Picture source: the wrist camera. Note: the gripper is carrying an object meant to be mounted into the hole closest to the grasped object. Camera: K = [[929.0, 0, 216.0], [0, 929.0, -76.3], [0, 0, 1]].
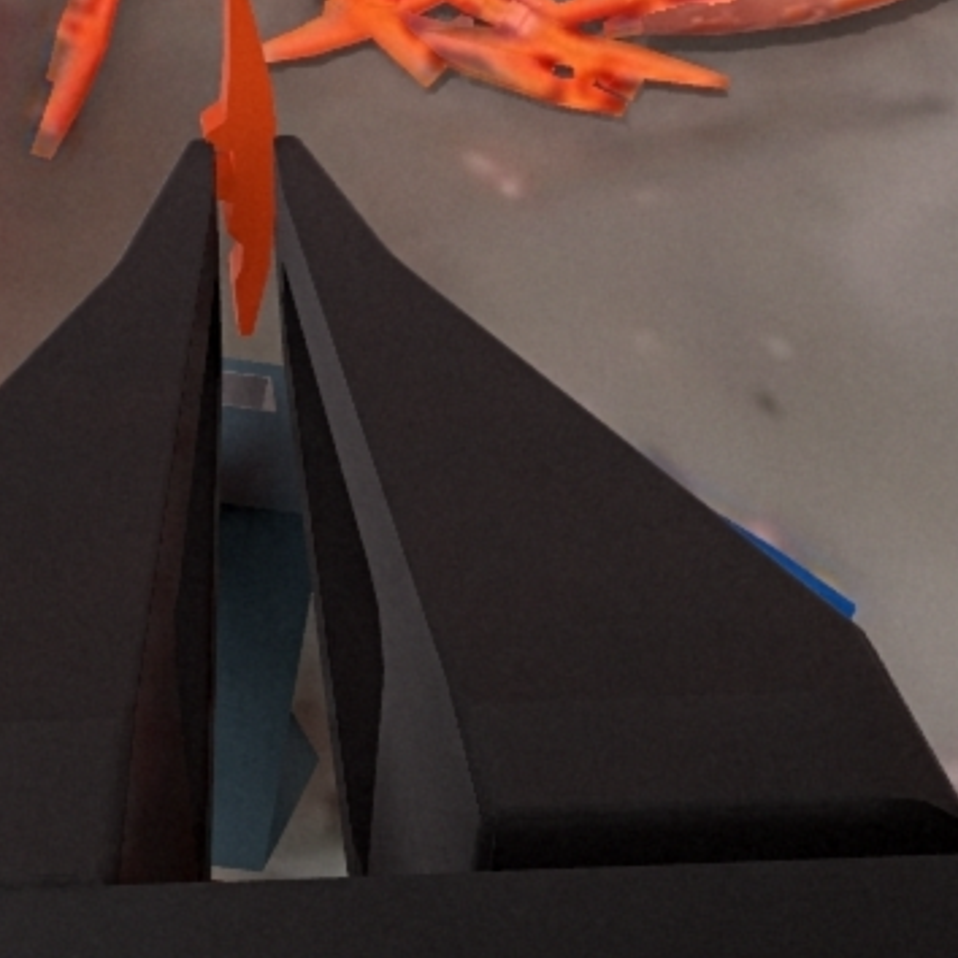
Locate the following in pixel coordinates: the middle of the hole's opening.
(231, 388)

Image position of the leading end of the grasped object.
(244, 321)

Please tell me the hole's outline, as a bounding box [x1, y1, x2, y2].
[192, 367, 273, 410]

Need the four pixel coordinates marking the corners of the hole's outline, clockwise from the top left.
(192, 367), (267, 378), (273, 410), (192, 399)

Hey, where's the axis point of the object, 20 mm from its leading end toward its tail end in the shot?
(242, 183)

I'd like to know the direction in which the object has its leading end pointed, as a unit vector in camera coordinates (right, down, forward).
[0.02, 0.96, 0.27]

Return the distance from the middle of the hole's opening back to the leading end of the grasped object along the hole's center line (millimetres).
12.9

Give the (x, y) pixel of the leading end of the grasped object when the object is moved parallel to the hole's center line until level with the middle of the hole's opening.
(227, 417)

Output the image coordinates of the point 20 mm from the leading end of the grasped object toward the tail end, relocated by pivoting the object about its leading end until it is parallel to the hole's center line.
(269, 170)

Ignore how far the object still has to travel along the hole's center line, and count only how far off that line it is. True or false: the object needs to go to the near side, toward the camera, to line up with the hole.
False

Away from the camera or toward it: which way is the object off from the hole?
toward

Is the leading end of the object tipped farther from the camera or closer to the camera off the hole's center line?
farther

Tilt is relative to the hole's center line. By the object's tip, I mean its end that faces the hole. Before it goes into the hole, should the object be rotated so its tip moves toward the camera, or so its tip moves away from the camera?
It should be rotated so its tip moves toward the camera.

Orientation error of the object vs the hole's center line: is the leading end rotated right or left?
right

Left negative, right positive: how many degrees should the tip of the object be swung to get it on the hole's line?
-9°

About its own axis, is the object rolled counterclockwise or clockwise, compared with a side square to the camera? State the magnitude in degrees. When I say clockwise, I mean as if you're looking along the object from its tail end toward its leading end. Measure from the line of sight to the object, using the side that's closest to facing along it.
8° counterclockwise
